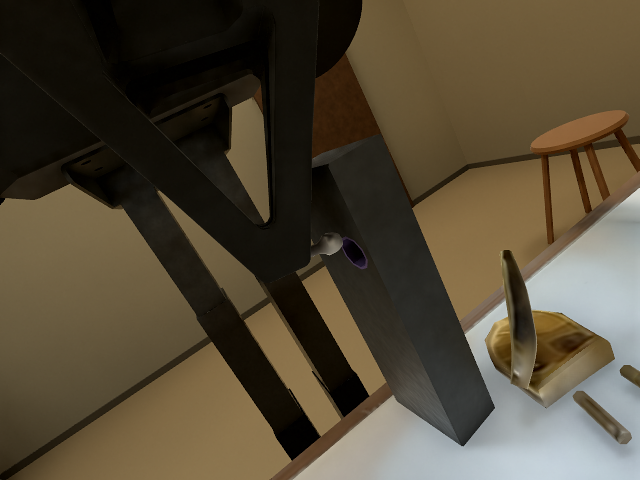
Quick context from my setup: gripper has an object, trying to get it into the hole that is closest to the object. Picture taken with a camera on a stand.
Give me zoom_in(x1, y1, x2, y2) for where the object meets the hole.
zoom_in(290, 190, 390, 290)
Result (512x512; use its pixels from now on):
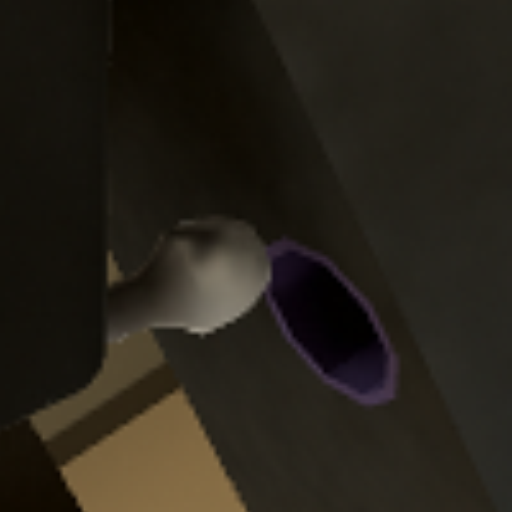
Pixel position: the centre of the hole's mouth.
(326, 323)
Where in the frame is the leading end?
(255, 251)
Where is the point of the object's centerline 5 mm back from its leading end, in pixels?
(180, 284)
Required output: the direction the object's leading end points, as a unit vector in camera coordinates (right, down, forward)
[0.88, -0.38, 0.26]
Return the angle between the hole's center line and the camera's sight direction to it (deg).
65
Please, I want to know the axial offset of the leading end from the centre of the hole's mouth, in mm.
2.7
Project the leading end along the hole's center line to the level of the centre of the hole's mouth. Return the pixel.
(288, 227)
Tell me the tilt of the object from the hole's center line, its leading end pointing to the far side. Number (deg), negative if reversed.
-6
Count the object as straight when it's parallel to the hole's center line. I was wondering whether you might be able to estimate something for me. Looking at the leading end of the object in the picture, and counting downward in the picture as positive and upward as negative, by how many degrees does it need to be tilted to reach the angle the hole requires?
-11°
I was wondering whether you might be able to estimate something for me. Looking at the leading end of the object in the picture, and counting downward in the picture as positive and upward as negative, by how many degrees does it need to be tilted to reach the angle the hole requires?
-11°
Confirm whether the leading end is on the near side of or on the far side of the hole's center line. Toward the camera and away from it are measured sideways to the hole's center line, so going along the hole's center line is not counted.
near side
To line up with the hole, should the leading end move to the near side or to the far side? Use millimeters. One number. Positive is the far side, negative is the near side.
3.5
